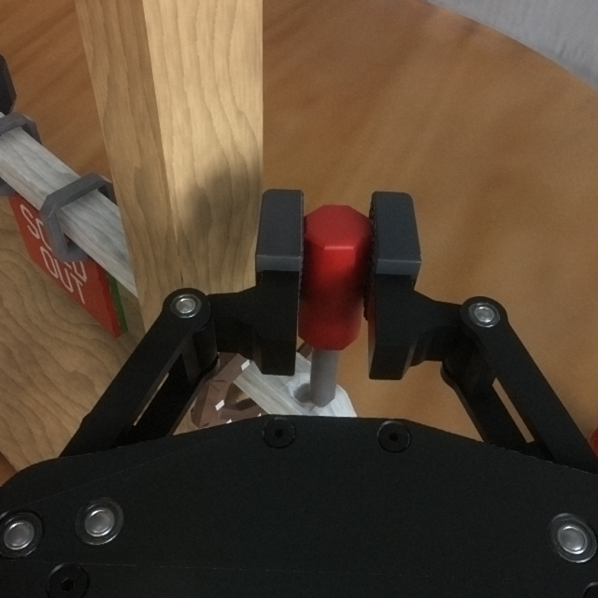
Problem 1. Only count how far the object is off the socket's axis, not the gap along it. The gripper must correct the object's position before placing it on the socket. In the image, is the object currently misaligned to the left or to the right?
To the right
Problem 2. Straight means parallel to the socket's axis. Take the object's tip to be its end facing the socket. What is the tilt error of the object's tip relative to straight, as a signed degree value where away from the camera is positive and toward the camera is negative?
-4.4°
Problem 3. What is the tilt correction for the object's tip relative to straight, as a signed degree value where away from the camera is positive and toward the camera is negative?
+4.4°
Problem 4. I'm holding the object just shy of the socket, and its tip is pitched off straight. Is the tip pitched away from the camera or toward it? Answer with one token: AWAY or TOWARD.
TOWARD
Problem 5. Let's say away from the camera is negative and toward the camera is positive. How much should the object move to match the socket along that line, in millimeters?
-5.4 mm
